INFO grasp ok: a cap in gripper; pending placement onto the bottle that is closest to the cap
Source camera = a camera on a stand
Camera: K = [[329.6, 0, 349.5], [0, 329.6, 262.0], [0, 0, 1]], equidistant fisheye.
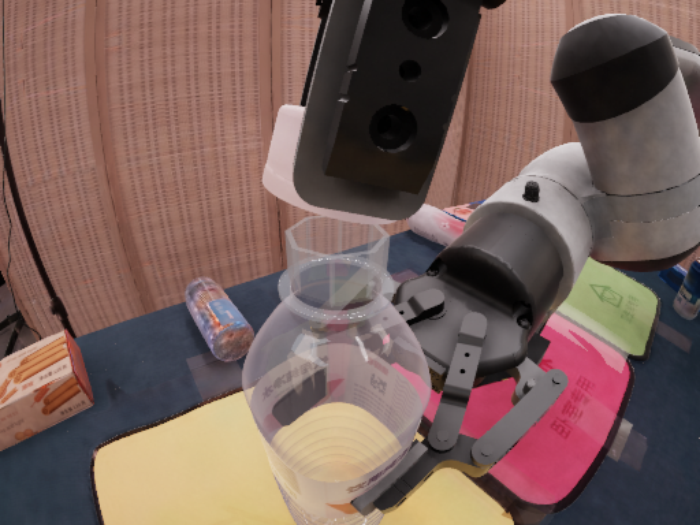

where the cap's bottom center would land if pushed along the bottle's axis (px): (331, 240)
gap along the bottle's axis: 0.0116 m
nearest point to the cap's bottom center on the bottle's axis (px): (338, 188)

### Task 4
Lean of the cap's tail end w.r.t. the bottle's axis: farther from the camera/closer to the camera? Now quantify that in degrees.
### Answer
2 deg farther
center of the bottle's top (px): (337, 232)
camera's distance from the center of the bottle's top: 8.3 cm

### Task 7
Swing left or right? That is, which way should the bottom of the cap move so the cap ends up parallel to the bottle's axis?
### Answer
right

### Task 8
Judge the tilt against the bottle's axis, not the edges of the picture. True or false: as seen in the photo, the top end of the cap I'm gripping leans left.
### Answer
False
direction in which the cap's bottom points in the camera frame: [-0.28, 0.85, 0.44]
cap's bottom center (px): (332, 194)

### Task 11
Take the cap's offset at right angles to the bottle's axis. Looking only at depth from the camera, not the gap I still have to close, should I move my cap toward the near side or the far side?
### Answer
Toward the far side.

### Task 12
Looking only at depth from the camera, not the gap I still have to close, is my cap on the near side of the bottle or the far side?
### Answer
It's on the near side.
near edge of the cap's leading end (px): (331, 218)
